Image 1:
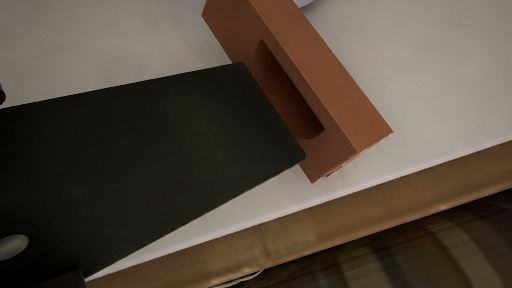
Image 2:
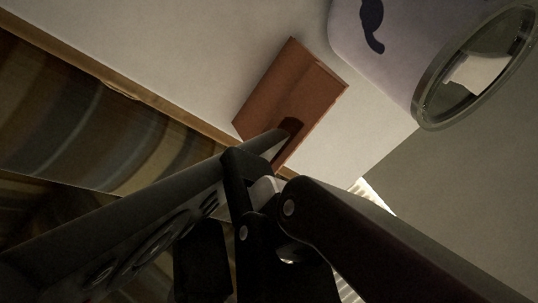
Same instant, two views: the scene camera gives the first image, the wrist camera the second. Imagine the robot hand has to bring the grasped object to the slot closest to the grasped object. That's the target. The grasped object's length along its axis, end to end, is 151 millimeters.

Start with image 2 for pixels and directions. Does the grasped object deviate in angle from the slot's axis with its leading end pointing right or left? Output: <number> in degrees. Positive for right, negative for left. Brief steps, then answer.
Leading end at [266, 149]
50 mm back along its center line: [229, 171]
If it were straight, that would be at [231, 172]
The difference has a component of 2.1 px left
At about 1.84 px/mm, that's 2.1 / 1.84 = 1.1 mm
Its tail end leans asin(1.1 / 50) = 1° that way, so its leading end points right
Answer: 1
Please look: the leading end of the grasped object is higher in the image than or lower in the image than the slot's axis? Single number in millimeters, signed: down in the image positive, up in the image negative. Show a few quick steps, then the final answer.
Leading end at [266, 149], slot at [277, 139]
Gap along the axis ≈ 11.9 mm
Pushed straight in, it lands at [272, 145]
Its miss has a component of 6.9 px down in the image
Scale that way ≈ 1.45 px/mm
Offset = 6.9 / 1.45 = 4.8 mm
Answer: 4.8
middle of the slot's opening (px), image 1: [280, 95]
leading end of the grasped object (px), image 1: [265, 118]
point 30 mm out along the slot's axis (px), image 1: [210, 115]
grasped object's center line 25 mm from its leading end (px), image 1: [200, 141]
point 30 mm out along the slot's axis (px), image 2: [262, 149]
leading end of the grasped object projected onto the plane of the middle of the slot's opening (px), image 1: [289, 109]
